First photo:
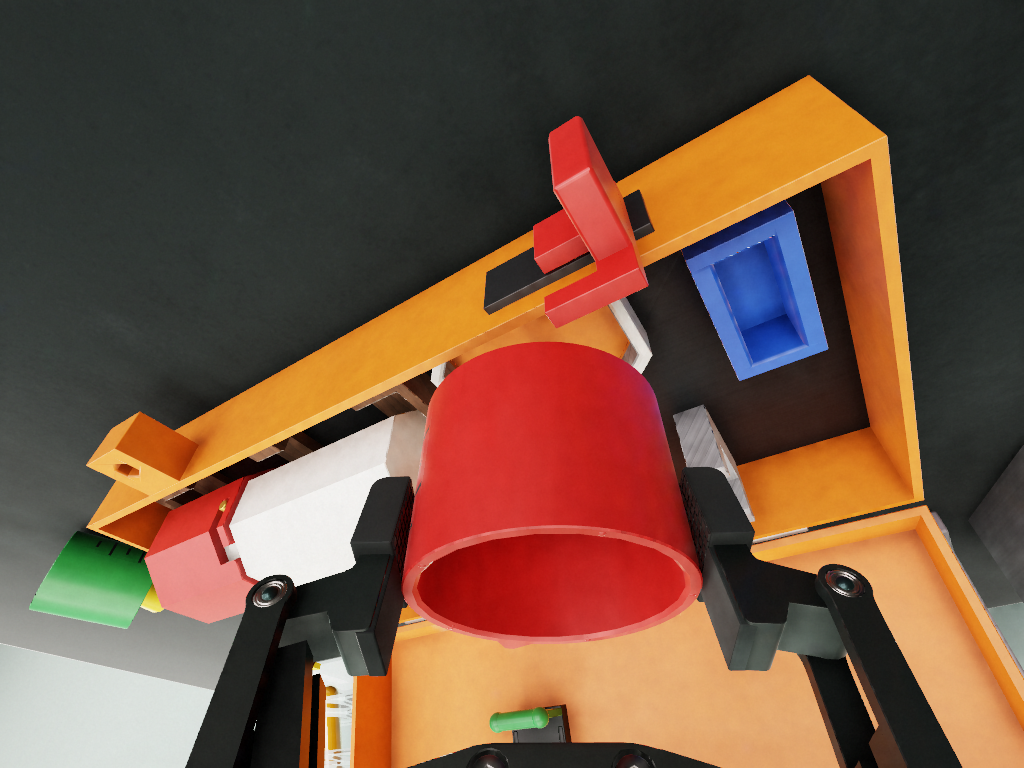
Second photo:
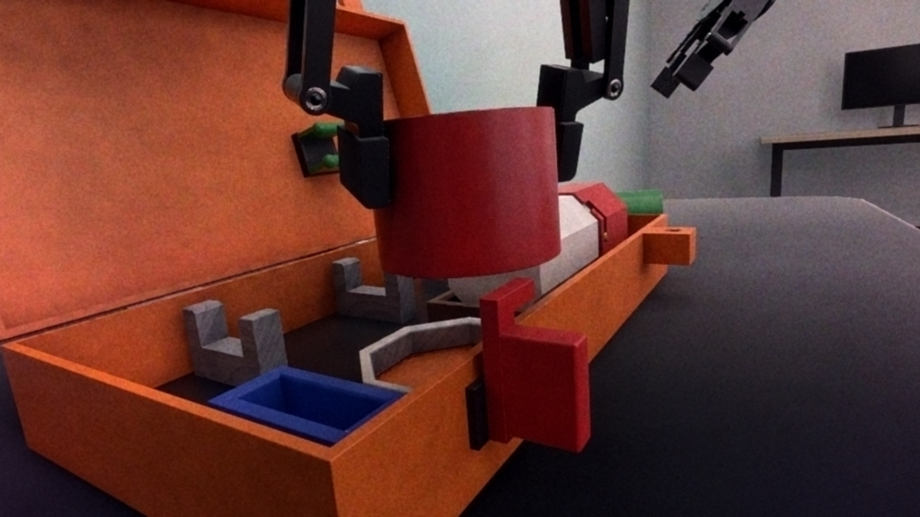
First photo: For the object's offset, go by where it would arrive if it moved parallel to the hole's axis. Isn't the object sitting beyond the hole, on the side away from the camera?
No
